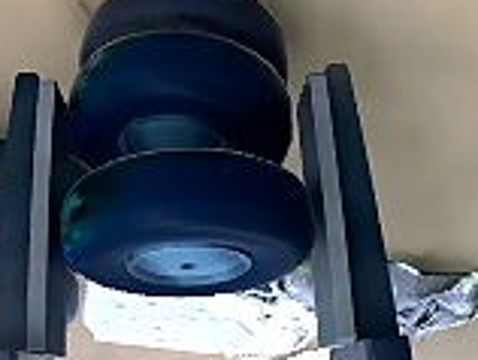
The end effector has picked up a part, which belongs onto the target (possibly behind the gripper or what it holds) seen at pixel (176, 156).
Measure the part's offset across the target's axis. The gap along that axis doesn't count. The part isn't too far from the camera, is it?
No, it isn't.

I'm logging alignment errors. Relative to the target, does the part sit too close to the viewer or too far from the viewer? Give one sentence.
It sits too close to the viewer.

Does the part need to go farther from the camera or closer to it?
Farther from the camera, by 1.8 mm.

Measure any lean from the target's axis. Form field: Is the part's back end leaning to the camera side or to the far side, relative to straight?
The back end leans 4° to the far side.

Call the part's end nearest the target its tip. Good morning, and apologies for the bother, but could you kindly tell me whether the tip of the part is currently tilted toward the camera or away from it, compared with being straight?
Toward

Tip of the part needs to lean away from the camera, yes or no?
Yes

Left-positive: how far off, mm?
-2.5 mm

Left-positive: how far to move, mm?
2.5 mm

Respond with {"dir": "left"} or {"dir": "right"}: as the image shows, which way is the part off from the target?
{"dir": "right"}

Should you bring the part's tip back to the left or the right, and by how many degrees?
The right, 7°

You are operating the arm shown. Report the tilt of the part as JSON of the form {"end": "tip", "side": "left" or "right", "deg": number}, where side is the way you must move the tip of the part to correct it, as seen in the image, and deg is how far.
{"end": "tip", "side": "right", "deg": 7}
